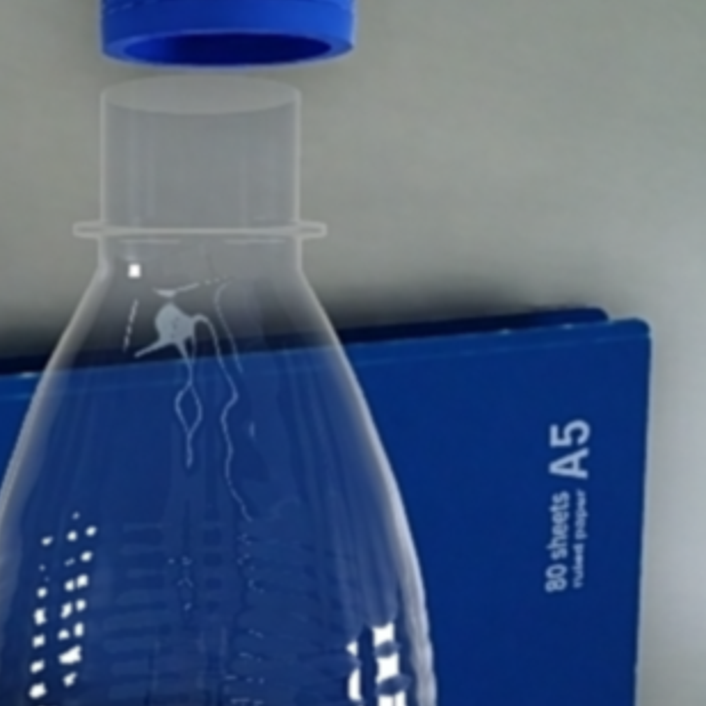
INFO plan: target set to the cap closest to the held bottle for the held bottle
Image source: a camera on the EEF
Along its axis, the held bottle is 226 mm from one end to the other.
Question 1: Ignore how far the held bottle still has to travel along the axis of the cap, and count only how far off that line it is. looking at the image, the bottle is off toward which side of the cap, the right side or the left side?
the left side
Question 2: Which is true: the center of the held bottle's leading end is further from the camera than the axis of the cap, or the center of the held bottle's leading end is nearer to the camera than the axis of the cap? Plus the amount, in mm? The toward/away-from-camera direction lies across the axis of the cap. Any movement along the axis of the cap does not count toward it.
0 mm
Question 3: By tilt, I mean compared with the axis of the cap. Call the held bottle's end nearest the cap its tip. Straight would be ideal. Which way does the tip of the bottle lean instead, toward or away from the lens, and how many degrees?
Away from the lens, 5°
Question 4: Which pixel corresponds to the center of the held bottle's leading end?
[200, 96]
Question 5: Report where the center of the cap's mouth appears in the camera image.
[226, 50]
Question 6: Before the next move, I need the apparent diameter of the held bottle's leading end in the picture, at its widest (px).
199 px
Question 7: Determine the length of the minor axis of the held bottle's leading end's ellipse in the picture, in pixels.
39 px
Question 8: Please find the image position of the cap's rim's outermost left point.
[122, 52]
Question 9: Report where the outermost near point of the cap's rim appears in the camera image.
[228, 32]
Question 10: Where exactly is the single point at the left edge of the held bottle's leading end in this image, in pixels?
[101, 96]
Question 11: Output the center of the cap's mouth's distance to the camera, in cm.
12.7 cm
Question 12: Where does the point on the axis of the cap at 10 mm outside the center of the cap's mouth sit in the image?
[226, 131]
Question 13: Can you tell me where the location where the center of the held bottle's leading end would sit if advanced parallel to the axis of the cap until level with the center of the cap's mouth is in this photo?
[200, 50]
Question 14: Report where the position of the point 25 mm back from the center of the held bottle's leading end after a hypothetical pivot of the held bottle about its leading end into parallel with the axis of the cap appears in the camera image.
[200, 292]
